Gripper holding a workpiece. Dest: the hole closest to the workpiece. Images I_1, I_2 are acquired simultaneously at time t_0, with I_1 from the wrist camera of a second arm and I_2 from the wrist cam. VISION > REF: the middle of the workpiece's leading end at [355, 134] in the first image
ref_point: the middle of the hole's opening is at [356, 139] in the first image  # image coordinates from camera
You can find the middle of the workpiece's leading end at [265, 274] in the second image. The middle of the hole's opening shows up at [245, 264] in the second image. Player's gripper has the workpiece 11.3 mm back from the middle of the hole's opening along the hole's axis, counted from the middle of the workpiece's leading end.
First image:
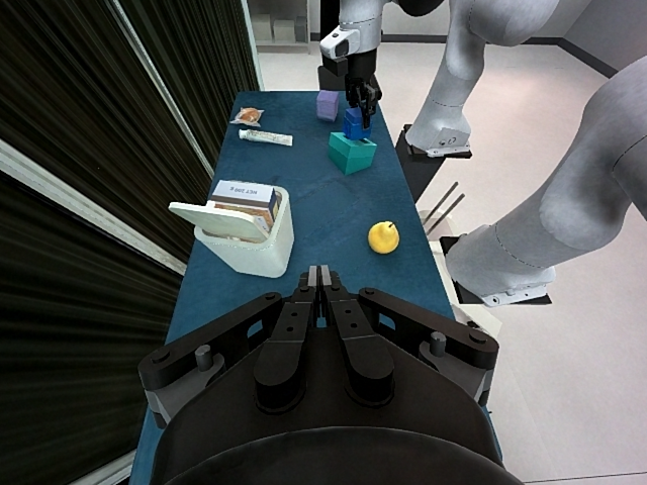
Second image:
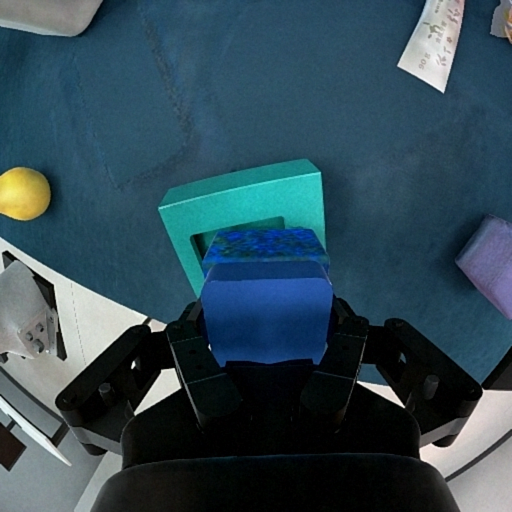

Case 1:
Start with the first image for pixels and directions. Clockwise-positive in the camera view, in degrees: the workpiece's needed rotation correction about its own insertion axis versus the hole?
-9°
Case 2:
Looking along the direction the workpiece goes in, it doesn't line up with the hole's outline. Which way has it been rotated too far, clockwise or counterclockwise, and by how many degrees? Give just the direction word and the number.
clockwise 9
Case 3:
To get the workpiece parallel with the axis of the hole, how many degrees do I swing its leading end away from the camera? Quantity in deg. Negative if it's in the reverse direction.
-11
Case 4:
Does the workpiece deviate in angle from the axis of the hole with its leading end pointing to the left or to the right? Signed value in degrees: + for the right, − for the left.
7
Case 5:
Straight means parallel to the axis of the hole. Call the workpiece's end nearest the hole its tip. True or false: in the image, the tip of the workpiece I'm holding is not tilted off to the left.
True
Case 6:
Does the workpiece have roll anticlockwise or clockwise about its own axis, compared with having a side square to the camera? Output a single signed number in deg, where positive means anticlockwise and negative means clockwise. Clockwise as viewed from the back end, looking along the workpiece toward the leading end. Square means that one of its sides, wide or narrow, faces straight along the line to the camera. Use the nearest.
31
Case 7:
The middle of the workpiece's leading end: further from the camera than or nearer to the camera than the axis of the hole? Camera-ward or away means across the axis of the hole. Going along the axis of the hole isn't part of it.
Further
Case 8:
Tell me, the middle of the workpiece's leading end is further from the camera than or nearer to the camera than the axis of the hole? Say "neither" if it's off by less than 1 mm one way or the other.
Further
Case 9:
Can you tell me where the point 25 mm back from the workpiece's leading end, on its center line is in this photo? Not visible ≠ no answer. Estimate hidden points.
[357, 125]
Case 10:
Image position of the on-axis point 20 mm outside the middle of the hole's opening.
[358, 132]
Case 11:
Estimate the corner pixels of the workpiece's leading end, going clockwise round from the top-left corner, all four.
[342, 130], [360, 127], [370, 137], [351, 140]
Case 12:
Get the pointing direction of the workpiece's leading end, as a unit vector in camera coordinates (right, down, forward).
[-0.02, 0.60, 0.80]
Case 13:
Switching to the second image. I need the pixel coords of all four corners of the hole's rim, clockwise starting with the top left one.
[188, 235], [284, 215], [294, 287], [215, 302]
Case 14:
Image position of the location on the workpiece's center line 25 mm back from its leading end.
[266, 293]
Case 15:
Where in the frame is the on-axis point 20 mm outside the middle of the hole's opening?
[247, 282]
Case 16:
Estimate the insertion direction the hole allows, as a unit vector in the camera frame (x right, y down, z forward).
[-0.08, -0.58, 0.81]
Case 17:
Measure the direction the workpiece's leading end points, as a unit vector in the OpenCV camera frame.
[0.02, -0.41, 0.91]
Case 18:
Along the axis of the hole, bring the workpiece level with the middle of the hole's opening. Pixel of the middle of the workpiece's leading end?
[264, 264]
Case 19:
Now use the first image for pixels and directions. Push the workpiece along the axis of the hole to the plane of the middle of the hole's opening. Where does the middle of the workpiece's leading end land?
[354, 138]
